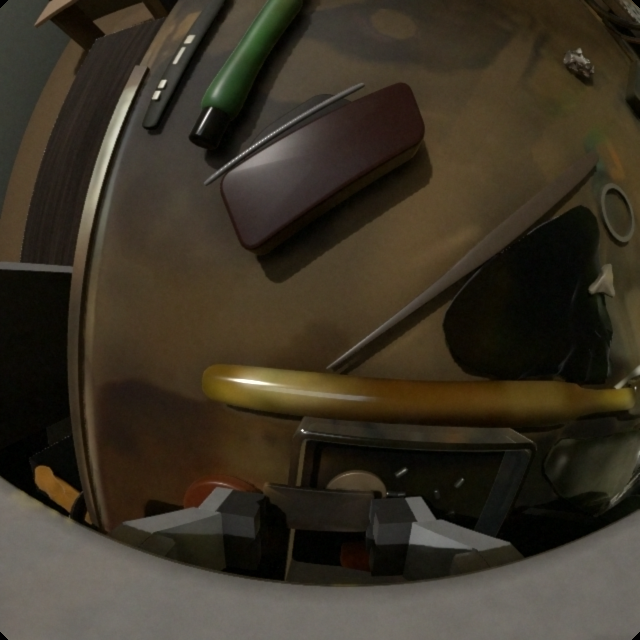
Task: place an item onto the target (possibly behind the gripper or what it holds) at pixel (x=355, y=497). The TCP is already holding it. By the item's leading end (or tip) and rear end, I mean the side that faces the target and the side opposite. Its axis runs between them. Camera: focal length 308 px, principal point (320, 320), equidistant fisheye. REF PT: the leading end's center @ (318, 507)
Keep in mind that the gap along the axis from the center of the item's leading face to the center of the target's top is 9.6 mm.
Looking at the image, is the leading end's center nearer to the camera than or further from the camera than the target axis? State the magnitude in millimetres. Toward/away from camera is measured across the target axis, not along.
Nearer, 3.8 mm
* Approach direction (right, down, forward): [0.06, -0.08, 1.00]
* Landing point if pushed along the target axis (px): (320, 488)
